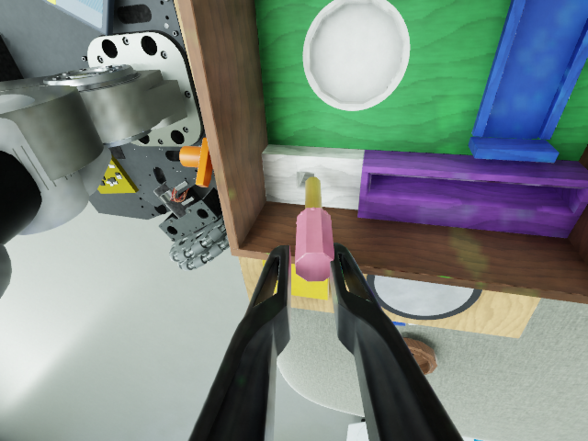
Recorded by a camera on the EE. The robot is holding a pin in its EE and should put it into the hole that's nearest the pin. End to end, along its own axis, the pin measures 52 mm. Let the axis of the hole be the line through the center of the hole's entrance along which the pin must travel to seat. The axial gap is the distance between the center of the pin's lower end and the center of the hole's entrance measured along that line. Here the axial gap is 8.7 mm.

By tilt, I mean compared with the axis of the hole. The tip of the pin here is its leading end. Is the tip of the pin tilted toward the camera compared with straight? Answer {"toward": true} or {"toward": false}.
{"toward": false}
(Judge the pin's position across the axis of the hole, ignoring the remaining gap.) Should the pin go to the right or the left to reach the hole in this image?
The left
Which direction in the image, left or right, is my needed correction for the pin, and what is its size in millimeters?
Left, 2.5 mm
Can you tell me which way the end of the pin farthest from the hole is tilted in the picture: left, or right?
Right
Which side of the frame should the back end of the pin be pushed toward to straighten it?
Left
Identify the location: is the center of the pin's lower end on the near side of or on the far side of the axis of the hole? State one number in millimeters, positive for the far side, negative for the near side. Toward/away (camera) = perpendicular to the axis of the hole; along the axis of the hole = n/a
-6.8
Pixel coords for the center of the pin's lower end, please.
(312, 180)
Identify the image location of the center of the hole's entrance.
(306, 181)
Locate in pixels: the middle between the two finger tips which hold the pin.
(313, 246)
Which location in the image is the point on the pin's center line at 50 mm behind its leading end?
(314, 263)
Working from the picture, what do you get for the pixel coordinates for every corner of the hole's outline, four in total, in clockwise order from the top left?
(296, 172), (315, 173), (315, 189), (297, 188)
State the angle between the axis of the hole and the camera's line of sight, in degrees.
31 degrees
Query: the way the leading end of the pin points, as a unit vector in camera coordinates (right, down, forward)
[0.04, -0.58, 0.82]
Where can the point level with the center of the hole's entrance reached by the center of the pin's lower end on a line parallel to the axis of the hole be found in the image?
(316, 170)
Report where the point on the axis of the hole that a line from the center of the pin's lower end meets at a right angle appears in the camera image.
(302, 190)
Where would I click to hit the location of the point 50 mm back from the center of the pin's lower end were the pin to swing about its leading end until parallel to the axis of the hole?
(280, 262)
